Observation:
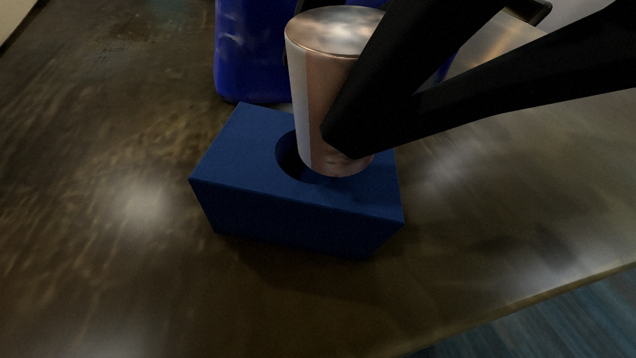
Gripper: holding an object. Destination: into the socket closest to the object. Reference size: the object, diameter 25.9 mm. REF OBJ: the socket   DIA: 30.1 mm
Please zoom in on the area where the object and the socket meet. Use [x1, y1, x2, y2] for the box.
[150, 0, 460, 310]
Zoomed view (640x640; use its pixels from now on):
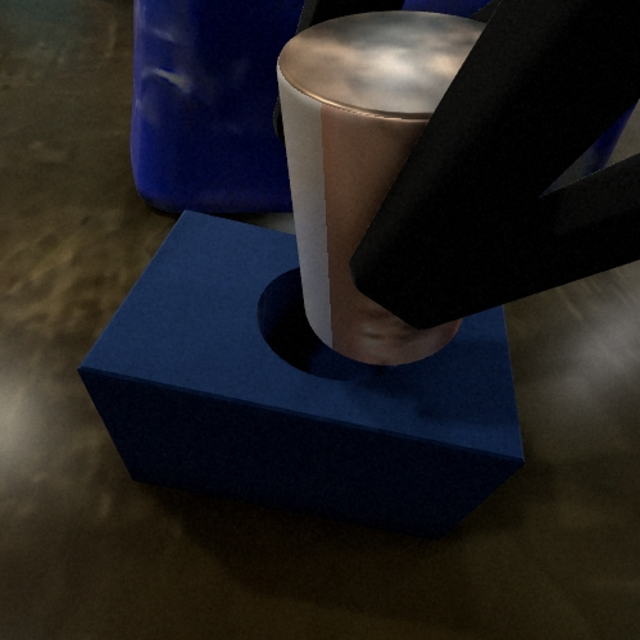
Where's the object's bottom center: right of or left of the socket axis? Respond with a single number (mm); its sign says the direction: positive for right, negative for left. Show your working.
Bottom at (383, 303), socket at (337, 316)
Gap along the axis ≈ 9.7 mm
Pushed straight in, it lands at (370, 342)
Its miss has a component of 38.5 px right
Scale that way ≈ 5.37 px/mm
Offset = 38.5 / 5.37 = 7.2 mm
Answer: 7.2
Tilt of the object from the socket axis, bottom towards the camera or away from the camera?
away
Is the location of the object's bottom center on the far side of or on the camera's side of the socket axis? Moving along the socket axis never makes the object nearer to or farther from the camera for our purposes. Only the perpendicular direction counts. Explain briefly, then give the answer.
Bottom at (383, 303), socket at (337, 316)
Gap along the axis ≈ 9.7 mm
Pushed straight in, it lands at (370, 342)
Its miss has a component of 16.1 px towards the camera
Scale that way ≈ 3.85 px/mm
Offset = 16.1 / 3.85 = 4.2 mm
Answer: camera's side
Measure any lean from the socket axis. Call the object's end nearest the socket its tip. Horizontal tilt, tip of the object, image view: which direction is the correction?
Left
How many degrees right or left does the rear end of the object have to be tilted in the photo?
9° right.
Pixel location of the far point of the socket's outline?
(353, 268)
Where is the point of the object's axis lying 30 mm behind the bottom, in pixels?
(401, 113)
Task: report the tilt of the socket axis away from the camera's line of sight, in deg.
45°
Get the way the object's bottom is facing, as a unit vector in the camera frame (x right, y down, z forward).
[0.00, 0.57, 0.82]
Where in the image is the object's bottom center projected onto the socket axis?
(346, 276)
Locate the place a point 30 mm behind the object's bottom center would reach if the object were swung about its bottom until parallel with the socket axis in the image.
(446, 112)
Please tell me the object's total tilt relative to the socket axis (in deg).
11°
